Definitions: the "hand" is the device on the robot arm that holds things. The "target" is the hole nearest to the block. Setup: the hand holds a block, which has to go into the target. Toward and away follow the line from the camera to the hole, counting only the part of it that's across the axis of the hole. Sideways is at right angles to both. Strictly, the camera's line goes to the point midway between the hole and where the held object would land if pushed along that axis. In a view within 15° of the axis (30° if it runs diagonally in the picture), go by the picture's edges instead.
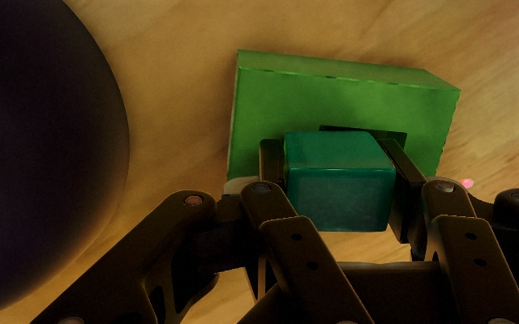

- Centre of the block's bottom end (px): (324, 160)
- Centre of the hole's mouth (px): (357, 160)
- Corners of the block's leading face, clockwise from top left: (283, 129), (370, 130), (363, 189), (281, 188)
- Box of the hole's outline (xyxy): [308, 124, 408, 193]
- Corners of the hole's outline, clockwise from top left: (319, 124), (408, 132), (392, 193), (308, 186)
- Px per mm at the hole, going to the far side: 2.2
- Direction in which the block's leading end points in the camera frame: [0.00, -0.41, 0.91]
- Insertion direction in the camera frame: [-0.05, -0.41, 0.91]
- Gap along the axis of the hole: 2.6 mm
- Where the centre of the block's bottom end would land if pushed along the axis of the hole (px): (323, 157)
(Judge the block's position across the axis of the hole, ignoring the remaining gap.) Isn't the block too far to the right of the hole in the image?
No
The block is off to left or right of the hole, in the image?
Left
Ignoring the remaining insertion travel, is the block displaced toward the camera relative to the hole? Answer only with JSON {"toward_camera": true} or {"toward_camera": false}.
{"toward_camera": true}
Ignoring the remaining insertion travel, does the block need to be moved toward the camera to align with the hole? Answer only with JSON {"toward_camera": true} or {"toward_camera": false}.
{"toward_camera": false}
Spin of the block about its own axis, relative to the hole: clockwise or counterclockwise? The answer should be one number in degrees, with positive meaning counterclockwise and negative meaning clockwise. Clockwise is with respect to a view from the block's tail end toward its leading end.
6
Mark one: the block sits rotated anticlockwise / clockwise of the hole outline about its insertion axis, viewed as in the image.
anticlockwise
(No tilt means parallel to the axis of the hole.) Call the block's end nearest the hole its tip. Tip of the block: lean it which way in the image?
Left
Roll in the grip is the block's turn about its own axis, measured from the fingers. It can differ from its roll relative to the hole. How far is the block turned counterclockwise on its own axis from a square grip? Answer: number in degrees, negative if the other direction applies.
-1
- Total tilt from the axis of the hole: 3 deg
